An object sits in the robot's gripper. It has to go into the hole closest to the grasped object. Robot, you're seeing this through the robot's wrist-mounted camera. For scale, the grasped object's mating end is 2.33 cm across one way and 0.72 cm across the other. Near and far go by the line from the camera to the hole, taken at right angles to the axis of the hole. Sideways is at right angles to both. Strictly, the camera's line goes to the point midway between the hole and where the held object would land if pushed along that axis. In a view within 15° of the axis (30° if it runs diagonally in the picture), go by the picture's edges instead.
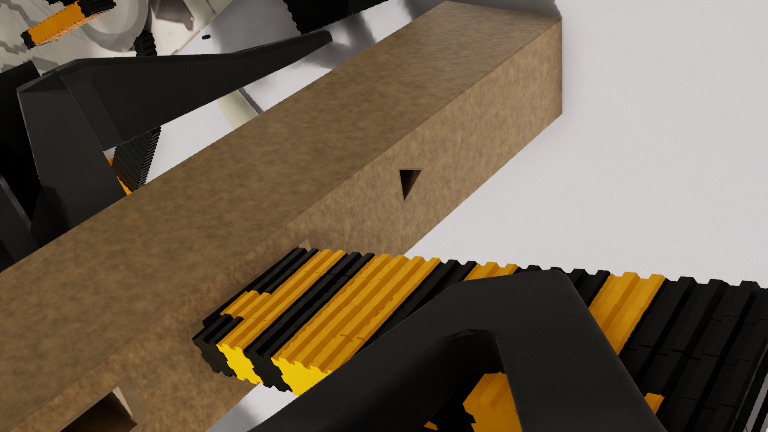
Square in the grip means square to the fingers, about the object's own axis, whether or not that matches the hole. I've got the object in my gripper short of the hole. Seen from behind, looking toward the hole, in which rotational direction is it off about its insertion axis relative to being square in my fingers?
Counter-clockwise

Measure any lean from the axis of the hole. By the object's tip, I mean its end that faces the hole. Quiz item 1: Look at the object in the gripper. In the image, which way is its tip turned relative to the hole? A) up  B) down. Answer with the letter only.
B

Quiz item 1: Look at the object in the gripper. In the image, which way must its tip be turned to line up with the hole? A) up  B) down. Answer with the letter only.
A

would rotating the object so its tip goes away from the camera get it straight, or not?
no

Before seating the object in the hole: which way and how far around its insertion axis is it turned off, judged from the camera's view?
counterclockwise 1.6°

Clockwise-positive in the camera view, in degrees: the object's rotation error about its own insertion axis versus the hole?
-1.6°

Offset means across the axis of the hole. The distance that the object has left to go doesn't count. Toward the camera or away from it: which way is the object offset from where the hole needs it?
Toward
